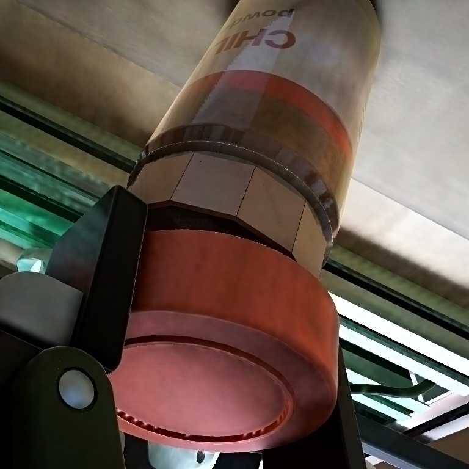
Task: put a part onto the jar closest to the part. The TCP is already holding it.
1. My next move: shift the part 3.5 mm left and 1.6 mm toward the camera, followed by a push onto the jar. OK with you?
No. Swing the part's tail end 8° left and 6° away from the camera, pivoting on its leading end. Then make that move, and slide it straight on.
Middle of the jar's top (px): (203, 281)
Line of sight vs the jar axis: 58°
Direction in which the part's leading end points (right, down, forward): [0.11, -0.71, 0.70]
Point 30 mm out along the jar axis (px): (152, 407)
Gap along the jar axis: 8.2 mm
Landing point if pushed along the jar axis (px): (216, 291)
